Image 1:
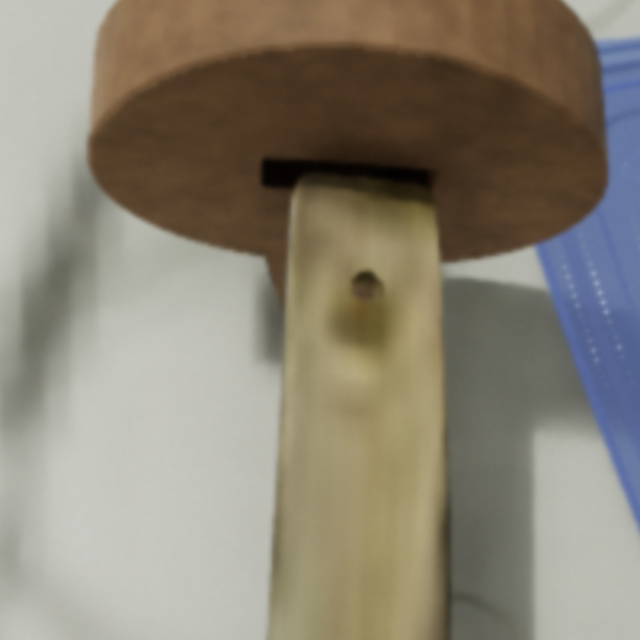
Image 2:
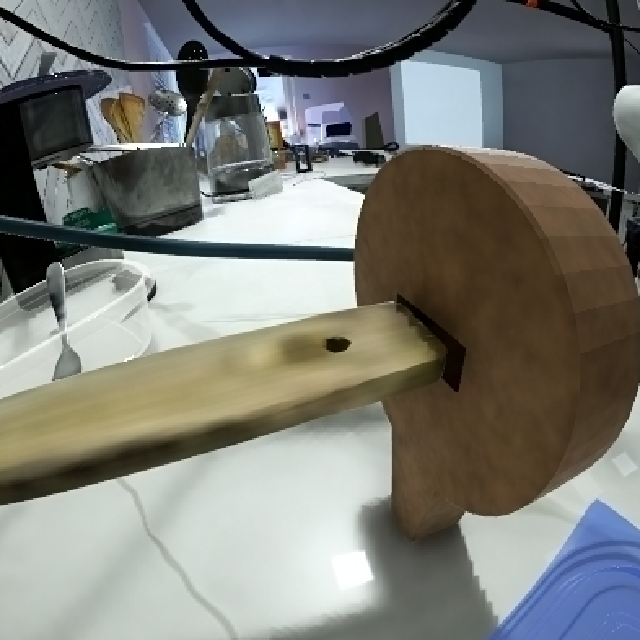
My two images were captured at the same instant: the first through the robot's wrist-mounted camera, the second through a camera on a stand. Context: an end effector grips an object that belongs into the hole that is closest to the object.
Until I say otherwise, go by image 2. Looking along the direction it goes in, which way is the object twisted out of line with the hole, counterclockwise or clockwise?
It's twisted 5° clockwise out of line.
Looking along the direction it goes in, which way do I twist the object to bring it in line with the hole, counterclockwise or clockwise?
Twist it 5° counterclockwise.
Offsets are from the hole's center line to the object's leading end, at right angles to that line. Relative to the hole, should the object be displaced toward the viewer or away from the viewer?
Away from the viewer
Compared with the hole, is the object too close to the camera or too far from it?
Too close
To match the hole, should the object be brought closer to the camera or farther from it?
Farther
